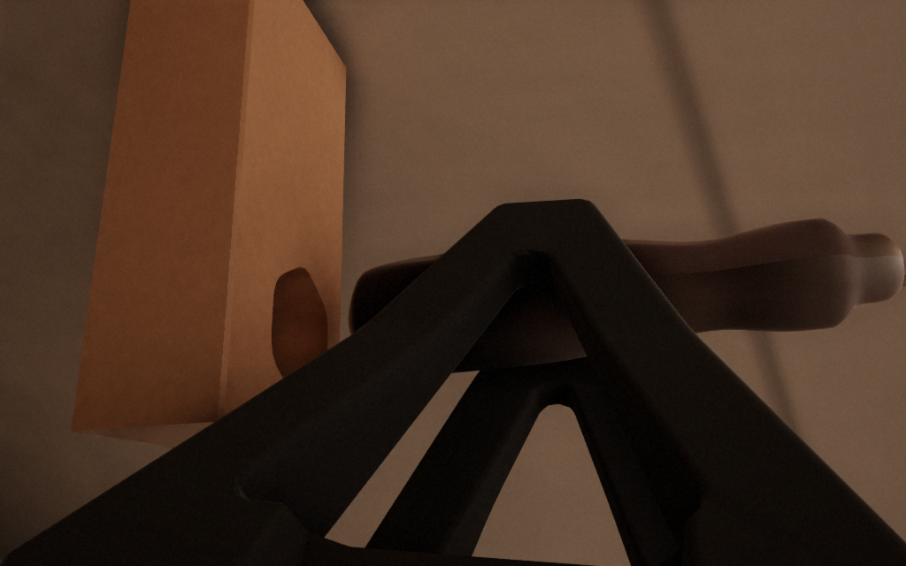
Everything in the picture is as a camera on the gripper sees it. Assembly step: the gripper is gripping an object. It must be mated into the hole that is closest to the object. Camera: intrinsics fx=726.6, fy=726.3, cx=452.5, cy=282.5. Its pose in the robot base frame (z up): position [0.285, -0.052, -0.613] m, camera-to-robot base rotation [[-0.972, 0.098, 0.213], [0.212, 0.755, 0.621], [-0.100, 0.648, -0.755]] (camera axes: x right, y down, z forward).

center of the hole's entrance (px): x=302, y=332
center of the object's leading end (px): x=354, y=324
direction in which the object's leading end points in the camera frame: [-0.97, 0.12, 0.20]
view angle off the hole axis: 66°
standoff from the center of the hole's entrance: 7 mm
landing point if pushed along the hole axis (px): x=315, y=327
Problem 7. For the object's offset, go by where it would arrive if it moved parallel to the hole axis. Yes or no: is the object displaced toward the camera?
No
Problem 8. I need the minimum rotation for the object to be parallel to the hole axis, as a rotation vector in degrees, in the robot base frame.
[0, 1, 0]
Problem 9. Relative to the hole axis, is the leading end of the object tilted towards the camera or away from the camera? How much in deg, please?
1° towards
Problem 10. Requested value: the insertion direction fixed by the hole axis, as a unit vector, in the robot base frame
[1.00, 0.00, 0.00]
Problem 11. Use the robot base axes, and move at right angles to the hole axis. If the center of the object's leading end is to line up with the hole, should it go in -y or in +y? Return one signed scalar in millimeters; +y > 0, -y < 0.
-3
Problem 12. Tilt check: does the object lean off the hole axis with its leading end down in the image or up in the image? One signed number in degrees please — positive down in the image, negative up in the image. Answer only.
1
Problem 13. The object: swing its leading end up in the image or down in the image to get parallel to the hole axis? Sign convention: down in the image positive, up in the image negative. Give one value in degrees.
-1
